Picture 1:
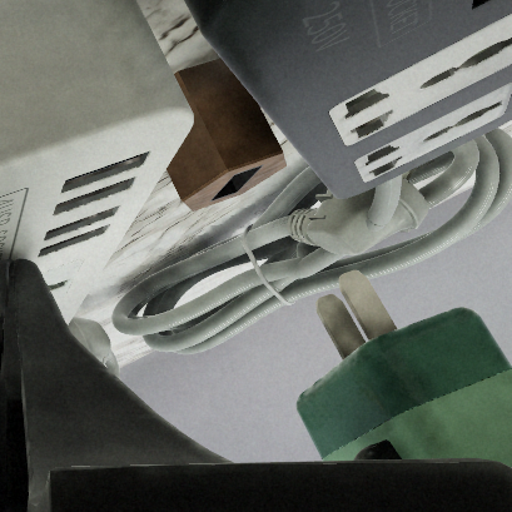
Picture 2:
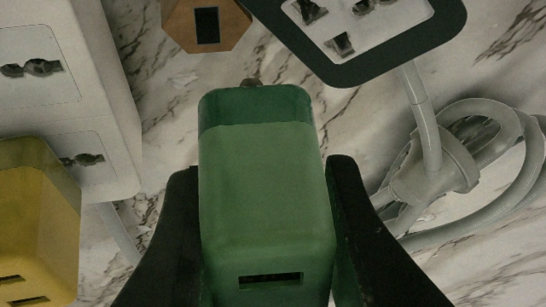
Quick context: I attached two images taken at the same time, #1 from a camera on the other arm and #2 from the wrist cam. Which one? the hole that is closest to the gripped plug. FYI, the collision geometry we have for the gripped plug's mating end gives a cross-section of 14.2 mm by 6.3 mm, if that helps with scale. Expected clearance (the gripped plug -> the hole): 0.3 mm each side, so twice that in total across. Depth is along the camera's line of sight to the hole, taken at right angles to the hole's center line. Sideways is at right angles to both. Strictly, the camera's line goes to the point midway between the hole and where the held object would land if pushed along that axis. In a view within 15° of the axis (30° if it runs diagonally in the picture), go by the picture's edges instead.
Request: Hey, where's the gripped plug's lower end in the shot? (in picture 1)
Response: (335, 285)
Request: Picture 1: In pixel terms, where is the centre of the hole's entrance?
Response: (235, 183)
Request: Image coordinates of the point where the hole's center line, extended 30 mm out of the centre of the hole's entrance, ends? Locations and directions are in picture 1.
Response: (299, 309)
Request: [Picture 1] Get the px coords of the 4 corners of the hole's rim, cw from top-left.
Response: (234, 175), (262, 165), (237, 191), (210, 201)
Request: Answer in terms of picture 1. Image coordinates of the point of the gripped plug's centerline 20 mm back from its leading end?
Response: (384, 371)
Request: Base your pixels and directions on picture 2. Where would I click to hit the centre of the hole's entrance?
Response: (207, 26)
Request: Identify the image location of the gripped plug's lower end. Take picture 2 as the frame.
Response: (251, 97)
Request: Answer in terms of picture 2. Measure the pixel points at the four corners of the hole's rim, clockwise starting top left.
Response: (193, 8), (218, 6), (220, 42), (197, 44)
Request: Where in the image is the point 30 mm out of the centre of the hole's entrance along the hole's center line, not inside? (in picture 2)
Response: (215, 106)
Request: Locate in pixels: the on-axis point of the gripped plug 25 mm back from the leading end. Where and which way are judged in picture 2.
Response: (257, 167)
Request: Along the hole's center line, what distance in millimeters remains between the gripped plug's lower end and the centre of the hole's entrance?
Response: 28 mm
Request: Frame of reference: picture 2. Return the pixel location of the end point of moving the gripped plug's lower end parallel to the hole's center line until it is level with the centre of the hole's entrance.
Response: (241, 22)
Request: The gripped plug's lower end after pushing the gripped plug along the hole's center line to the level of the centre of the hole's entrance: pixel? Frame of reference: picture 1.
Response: (275, 169)
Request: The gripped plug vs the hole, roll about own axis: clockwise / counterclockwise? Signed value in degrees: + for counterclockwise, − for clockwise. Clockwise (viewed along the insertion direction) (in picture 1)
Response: +1
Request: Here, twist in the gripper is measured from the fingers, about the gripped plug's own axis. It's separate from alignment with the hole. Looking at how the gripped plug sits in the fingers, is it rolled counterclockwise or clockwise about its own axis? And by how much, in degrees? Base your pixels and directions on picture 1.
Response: 1 degree clockwise
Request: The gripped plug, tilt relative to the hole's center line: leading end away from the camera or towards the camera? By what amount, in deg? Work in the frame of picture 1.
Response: 8 degrees away
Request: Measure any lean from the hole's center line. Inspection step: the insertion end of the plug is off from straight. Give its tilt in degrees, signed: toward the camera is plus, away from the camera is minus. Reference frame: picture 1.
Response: -8°
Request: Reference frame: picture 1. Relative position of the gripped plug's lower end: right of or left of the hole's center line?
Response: right
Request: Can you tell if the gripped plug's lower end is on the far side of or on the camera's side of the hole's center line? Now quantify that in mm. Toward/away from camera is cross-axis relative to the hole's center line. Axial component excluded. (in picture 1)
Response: 5 mm to the far side
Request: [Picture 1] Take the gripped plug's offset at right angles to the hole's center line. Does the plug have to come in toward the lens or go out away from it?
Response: in
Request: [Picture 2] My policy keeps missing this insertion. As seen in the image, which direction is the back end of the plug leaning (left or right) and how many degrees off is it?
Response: Left, 2 degrees
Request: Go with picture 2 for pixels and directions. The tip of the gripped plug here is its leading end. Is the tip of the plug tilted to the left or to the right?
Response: The tip is tilted to the right.
